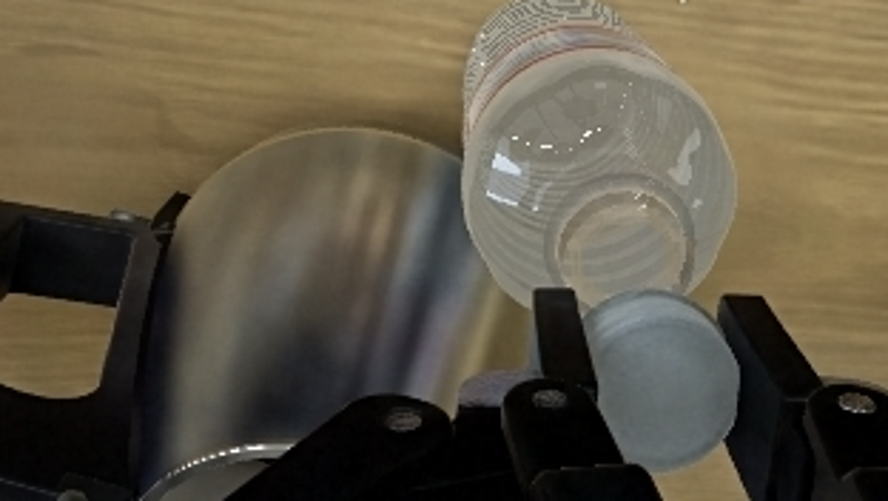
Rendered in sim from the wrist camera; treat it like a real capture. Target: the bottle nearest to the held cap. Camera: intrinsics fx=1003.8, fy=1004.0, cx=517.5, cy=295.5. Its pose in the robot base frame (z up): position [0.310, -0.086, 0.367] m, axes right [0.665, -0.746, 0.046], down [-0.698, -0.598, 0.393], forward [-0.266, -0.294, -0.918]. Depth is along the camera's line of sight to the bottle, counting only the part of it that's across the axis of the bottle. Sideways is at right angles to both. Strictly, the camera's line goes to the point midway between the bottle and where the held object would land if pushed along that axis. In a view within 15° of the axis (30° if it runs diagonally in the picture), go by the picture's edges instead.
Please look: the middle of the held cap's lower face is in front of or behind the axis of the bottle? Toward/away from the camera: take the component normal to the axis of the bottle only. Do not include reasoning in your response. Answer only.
Behind
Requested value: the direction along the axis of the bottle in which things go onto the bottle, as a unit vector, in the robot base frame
[0.00, 0.00, -1.00]
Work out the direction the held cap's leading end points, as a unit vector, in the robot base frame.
[-0.12, -0.10, -0.99]
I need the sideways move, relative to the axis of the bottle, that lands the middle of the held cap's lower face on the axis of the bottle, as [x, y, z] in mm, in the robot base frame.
[6.2, 4.2, 0.0]
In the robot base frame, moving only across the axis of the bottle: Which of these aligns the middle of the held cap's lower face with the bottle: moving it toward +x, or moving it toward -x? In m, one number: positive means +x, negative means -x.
+0.006
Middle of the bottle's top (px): (628, 267)
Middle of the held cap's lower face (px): (645, 372)
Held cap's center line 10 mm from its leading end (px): (656, 392)
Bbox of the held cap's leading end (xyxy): [559, 288, 730, 452]
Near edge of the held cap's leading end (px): (615, 294)
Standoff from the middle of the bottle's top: 0.028 m
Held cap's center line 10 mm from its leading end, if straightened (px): (655, 401)
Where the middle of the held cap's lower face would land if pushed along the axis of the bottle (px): (621, 303)
